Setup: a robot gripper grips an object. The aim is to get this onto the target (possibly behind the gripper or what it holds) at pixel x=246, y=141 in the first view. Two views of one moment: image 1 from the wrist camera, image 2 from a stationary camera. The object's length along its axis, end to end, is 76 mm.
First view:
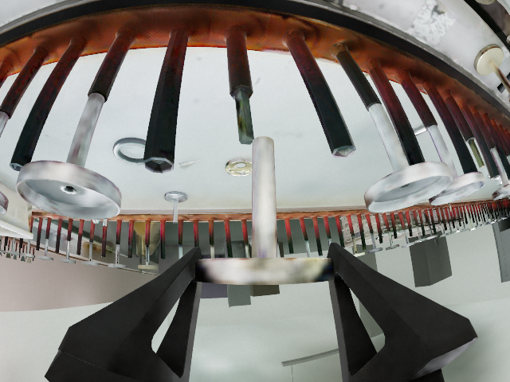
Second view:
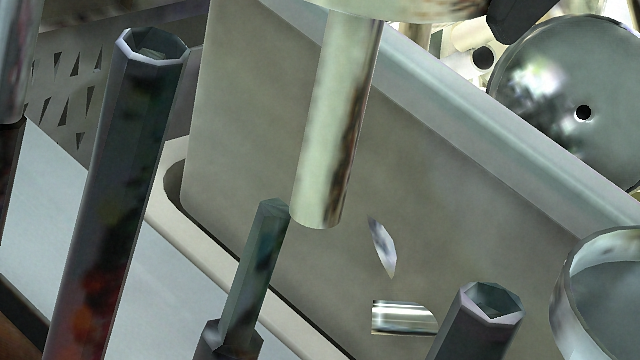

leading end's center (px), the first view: [263, 142]
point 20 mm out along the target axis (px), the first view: [249, 172]
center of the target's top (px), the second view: [276, 206]
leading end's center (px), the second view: [314, 214]
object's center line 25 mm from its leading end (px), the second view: [334, 122]
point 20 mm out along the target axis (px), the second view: [296, 136]
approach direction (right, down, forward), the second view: [-0.25, 0.81, 0.53]
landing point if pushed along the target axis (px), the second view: [312, 222]
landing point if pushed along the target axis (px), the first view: [262, 138]
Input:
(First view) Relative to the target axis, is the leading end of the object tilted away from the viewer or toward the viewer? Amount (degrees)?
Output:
1 deg toward
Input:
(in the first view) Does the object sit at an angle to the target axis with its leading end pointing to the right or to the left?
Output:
right
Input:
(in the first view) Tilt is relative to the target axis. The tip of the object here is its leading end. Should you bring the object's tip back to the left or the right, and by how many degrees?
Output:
The left, 5°
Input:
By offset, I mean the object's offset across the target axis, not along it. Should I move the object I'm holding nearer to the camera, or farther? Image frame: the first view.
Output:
I should move it farther.
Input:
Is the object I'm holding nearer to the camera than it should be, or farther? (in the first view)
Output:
It's nearer than it should be.
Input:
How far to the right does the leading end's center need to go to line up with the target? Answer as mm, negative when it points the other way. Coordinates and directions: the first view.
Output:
-9.3
